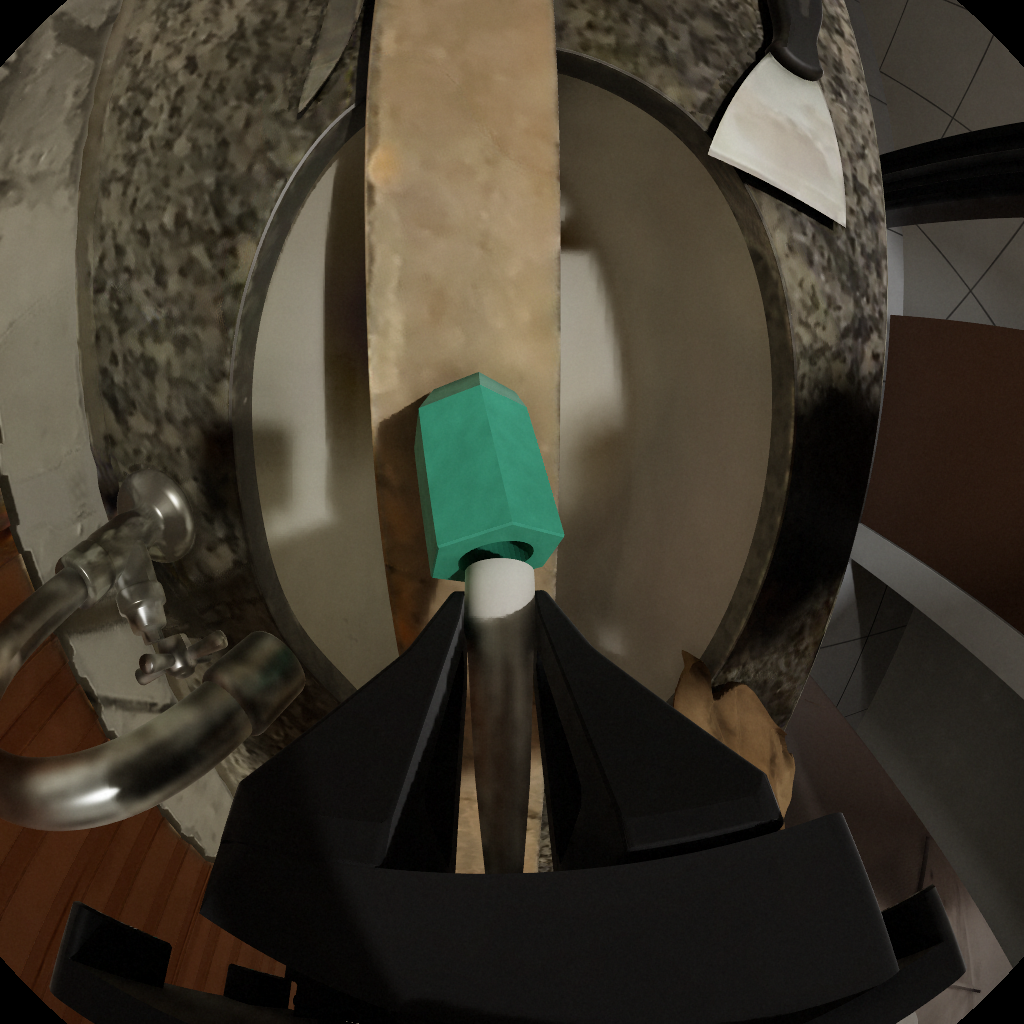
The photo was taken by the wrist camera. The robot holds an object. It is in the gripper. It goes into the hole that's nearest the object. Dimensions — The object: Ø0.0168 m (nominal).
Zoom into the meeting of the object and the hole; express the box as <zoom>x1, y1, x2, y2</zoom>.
<zoom>350, 490, 690, 830</zoom>
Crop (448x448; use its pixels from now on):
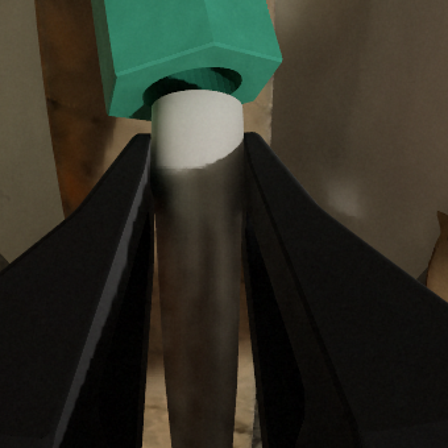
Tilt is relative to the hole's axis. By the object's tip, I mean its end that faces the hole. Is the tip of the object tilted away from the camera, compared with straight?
Yes
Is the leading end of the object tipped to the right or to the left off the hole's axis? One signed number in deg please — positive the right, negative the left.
10
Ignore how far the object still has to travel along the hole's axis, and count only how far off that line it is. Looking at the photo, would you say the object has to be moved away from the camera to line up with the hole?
No
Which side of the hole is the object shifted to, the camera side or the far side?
The far side, 2.2 mm.
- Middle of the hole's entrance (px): (192,90)
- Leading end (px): (197,109)
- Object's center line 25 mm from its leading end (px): (198,242)
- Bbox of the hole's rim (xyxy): [142, 67, 241, 110]
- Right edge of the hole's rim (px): (242,79)
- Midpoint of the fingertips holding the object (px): (196,158)
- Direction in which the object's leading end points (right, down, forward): [-0.02, -0.85, 0.53]
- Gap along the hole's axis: 3.1 mm
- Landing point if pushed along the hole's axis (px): (193,94)
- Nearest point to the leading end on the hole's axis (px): (195,105)
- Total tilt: 11°
